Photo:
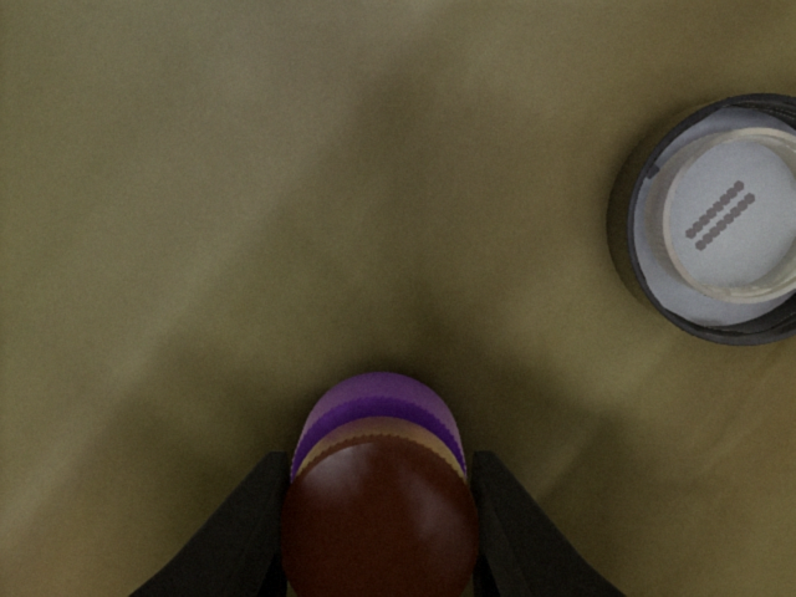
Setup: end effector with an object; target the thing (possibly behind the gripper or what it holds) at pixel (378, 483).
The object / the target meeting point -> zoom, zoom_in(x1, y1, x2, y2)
zoom_in(190, 217, 570, 597)
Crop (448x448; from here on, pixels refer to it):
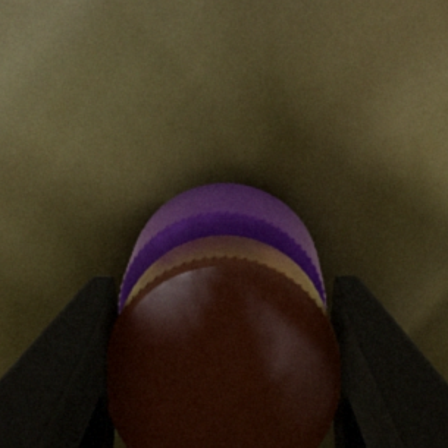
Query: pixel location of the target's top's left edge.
[117, 307]
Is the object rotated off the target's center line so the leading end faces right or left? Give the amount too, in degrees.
0 degrees
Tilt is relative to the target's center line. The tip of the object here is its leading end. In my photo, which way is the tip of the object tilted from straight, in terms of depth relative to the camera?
Away from the camera
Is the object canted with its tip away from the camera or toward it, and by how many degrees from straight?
Tip away from the camera, 10°
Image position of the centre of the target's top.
[222, 313]
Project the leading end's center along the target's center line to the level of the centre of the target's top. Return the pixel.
[225, 316]
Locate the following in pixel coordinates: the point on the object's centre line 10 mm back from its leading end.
[223, 360]
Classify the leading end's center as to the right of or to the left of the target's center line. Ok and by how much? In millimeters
1 mm right
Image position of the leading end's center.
[224, 339]
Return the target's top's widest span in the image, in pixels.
209
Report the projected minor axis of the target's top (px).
195
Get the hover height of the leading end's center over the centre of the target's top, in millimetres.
8
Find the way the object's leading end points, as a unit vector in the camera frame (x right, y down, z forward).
[-0.01, 0.01, 1.00]
